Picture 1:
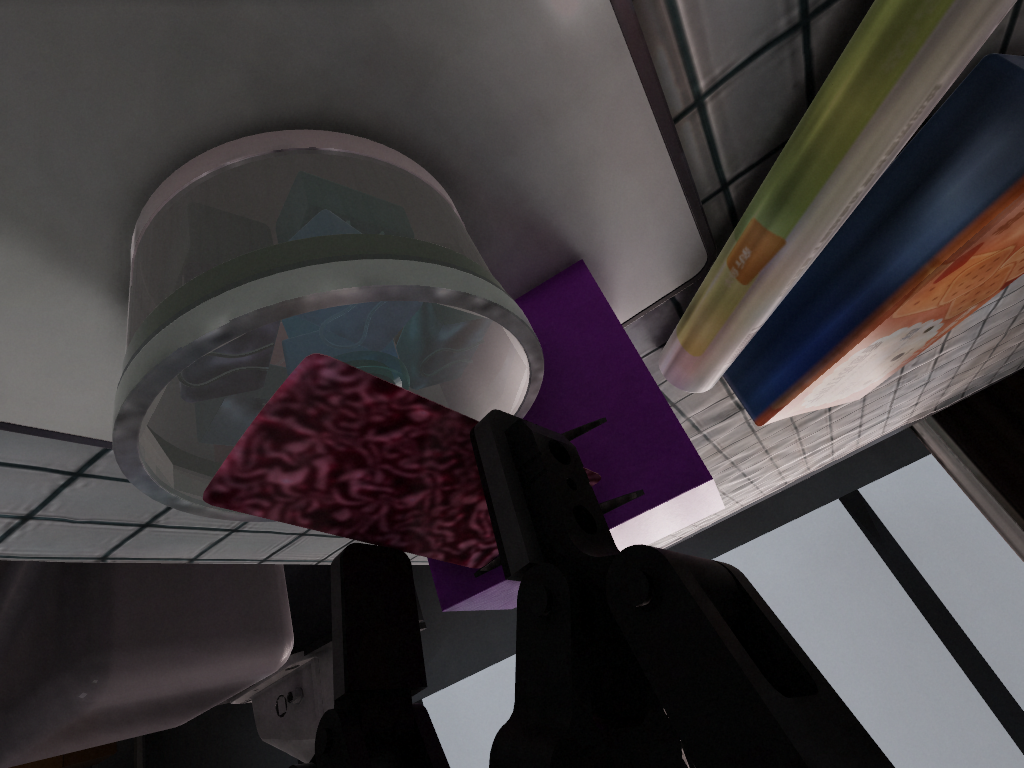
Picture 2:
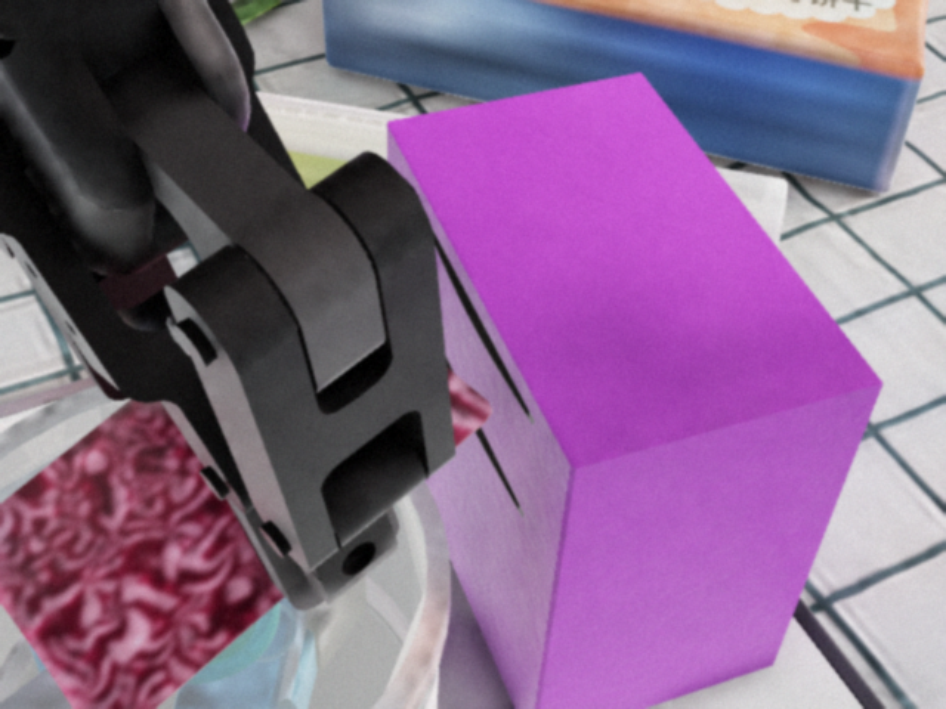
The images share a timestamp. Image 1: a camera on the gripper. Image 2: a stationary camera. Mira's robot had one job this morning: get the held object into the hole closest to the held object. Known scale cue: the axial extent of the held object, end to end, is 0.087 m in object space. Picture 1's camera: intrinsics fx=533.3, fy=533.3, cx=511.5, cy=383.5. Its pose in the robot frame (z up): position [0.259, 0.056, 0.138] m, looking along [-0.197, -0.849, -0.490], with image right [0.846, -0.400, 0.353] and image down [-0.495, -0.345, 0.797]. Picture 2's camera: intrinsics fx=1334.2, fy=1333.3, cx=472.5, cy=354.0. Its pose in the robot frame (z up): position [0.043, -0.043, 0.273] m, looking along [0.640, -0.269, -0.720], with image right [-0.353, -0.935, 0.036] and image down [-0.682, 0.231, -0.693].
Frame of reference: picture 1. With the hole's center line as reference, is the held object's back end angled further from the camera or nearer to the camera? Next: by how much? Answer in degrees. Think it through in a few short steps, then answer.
Leading end at (537, 525)
50 mm back along its center line: (397, 477)
If it were straight, that would be at (458, 498)
The difference has a component of 76.8 px further from the camera
At about 3.47 px/mm, that's 76.8 / 3.47 = 22.1 mm
Its back end leans asin(22.1 / 50) = 26° that way, so its leading end points nearer to the camera
Answer: Further, 26°
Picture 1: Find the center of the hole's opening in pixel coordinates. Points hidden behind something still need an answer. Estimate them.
(554, 530)
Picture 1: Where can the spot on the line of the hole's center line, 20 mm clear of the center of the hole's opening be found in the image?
(531, 522)
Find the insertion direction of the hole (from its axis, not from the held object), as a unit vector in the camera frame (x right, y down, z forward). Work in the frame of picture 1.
[0.40, 0.34, 0.85]
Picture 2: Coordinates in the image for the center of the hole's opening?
(470, 310)
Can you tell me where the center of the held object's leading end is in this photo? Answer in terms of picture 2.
(402, 328)
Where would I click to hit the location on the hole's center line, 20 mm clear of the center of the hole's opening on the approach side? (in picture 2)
(370, 333)
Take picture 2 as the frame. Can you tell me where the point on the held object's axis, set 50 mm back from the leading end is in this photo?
(194, 504)
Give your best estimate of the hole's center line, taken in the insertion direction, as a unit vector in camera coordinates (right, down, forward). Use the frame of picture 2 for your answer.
[0.93, -0.23, 0.27]
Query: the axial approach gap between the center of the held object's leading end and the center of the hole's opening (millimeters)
13.7 mm
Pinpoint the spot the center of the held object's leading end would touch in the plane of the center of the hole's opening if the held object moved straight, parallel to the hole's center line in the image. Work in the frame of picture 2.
(470, 312)
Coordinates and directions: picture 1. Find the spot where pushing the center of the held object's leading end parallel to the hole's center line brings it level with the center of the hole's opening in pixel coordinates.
(552, 530)
